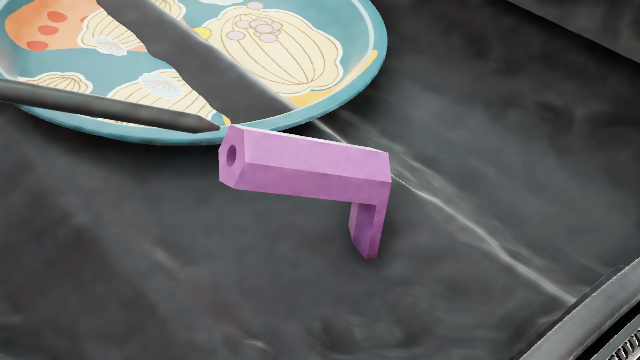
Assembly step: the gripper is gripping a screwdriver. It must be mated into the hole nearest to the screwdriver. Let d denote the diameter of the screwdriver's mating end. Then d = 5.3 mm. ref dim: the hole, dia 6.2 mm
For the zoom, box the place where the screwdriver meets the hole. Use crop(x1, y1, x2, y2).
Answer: crop(140, 50, 290, 200)
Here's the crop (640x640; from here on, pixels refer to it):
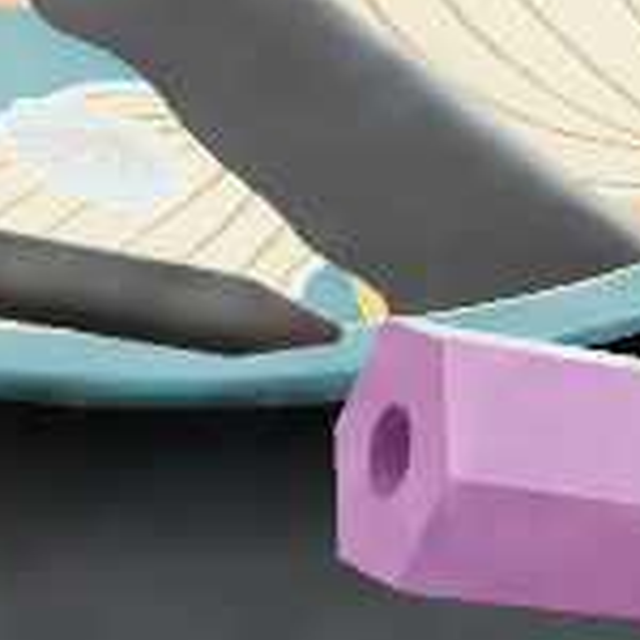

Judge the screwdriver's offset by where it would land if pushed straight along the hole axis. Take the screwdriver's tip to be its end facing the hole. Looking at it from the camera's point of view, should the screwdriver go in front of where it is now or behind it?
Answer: front

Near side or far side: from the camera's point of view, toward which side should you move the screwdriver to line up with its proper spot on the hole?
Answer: Near side

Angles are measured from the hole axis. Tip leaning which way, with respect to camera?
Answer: Away from the camera.

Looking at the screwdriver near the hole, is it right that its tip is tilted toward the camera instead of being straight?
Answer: No

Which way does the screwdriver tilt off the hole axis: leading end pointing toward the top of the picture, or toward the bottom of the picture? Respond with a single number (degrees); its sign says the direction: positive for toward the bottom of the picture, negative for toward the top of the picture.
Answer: 0.5
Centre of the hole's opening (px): (389, 451)
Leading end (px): (337, 333)
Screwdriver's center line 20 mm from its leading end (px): (37, 280)
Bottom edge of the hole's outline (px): (382, 499)
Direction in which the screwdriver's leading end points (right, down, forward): [0.80, 0.11, 0.60]
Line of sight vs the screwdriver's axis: 62.7°
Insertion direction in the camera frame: [0.84, 0.11, 0.53]
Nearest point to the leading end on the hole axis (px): (341, 444)
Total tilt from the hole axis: 4.4°
